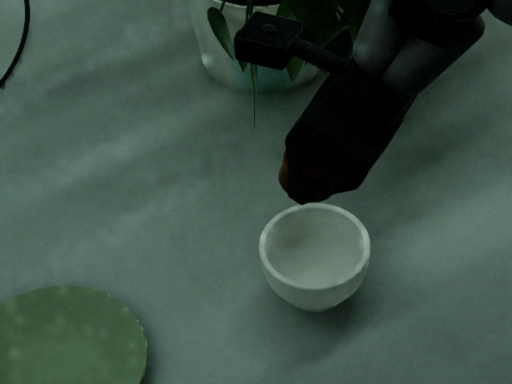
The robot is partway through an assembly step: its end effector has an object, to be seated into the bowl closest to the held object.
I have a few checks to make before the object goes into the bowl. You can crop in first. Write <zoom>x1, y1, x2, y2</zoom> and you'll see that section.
<zoom>190, 130, 430, 370</zoom>
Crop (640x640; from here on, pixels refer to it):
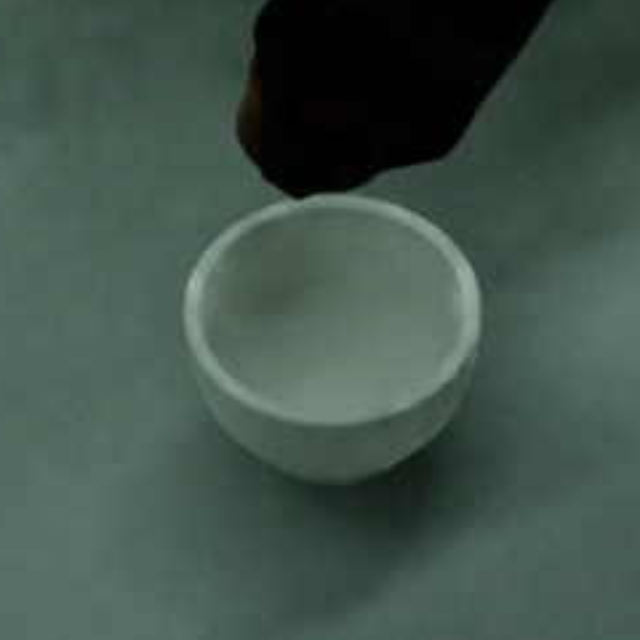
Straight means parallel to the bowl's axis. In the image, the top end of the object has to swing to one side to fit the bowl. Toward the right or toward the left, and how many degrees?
Toward the left, 13°
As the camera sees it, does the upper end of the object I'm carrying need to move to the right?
No
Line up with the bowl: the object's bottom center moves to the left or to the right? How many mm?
right, 5.3 mm
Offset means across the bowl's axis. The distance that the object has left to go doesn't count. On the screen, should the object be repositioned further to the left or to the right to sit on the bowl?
It should be repositioned further to the right.
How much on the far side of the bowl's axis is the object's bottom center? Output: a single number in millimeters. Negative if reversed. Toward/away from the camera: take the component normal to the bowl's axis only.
-24.5
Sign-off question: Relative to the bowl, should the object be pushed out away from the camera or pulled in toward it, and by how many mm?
Out away from the camera, 24.5 mm
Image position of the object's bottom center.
(312, 138)
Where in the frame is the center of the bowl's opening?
(332, 306)
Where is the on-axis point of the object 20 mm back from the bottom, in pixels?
(325, 92)
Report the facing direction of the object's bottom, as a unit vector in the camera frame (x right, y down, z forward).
[-0.18, 0.68, 0.71]
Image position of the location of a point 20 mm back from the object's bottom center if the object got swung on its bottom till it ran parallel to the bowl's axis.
(310, 94)
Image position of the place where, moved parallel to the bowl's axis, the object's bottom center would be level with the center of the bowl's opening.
(317, 365)
